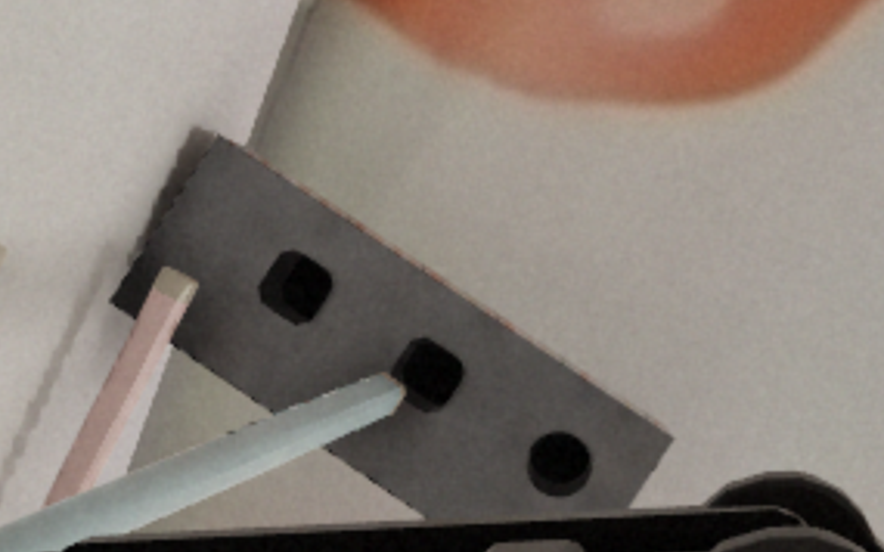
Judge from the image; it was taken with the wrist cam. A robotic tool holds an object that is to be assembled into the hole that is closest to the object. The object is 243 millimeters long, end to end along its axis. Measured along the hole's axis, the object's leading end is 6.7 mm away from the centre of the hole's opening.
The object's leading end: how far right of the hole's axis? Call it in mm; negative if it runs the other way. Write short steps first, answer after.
Leading end at [385, 393], hole at [426, 375]
Gap along the axis ≈ 6.7 mm
Pushed straight in, it lands at [389, 391]
Its miss has a component of 36.4 px left
Scale that way ≈ 5.12 px/mm
Offset = 36.4 / 5.12 = 7.1 mm
Answer: -7.1
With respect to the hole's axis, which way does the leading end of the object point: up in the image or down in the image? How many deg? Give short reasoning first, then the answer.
Leading end at [385, 393]
50 mm back along its center line: [318, 422]
If it were straight, that would be at [351, 409]
The difference has a component of 12.7 px down in the image
At about 6.21 px/mm, that's 12.7 / 6.21 = 2.0 mm
Its back end leans asin(2.0 / 50) = 2° that way, so its leading end points up in the image
Answer: 2 degrees up
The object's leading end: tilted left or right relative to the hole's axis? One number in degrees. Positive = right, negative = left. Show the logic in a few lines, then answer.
Leading end at [385, 393]
50 mm back along its center line: [318, 422]
If it were straight, that would be at [351, 409]
The difference has a component of 33.6 px left
At about 6.14 px/mm, that's 33.6 / 6.14 = 5.5 mm
Its back end leans asin(5.5 / 50) = 6° that way, so its leading end points right
Answer: 6
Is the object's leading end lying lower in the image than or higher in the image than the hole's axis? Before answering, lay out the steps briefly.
Leading end at [385, 393], hole at [426, 375]
Gap along the axis ≈ 6.7 mm
Pushed straight in, it lands at [389, 391]
Its miss has a component of 16.1 px down in the image
Scale that way ≈ 5.15 px/mm
Offset = 16.1 / 5.15 = 3.1 mm
Answer: lower
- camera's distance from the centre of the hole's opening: 33.0 cm
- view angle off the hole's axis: 6 degrees
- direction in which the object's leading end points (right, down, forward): [0.19, -0.01, 0.98]
